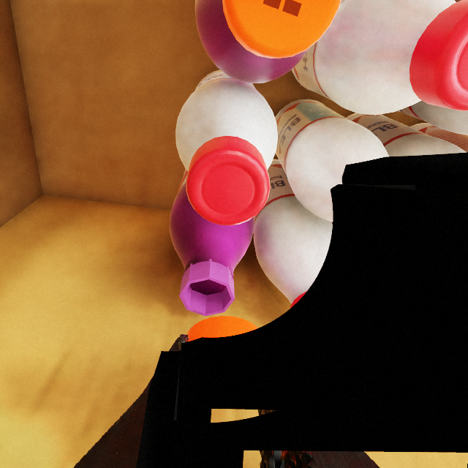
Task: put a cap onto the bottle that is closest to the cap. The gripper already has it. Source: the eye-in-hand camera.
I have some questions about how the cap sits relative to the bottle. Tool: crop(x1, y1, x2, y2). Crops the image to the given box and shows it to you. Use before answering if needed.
crop(140, 240, 300, 400)
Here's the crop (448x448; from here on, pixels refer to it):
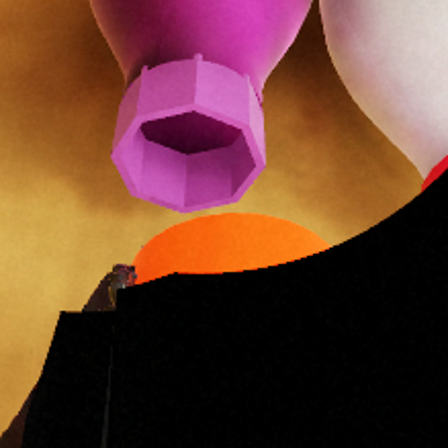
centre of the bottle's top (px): (188,161)
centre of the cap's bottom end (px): (236,285)
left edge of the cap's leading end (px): (127,283)
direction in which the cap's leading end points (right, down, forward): [-0.02, -0.56, 0.83]
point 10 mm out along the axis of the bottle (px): (185,209)
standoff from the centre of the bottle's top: 22.2 mm
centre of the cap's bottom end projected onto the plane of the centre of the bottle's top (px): (236,167)

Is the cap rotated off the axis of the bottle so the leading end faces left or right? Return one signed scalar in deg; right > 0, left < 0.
0

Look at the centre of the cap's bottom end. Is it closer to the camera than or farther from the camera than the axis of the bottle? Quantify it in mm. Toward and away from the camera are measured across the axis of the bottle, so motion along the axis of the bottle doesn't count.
farther, 1.2 mm
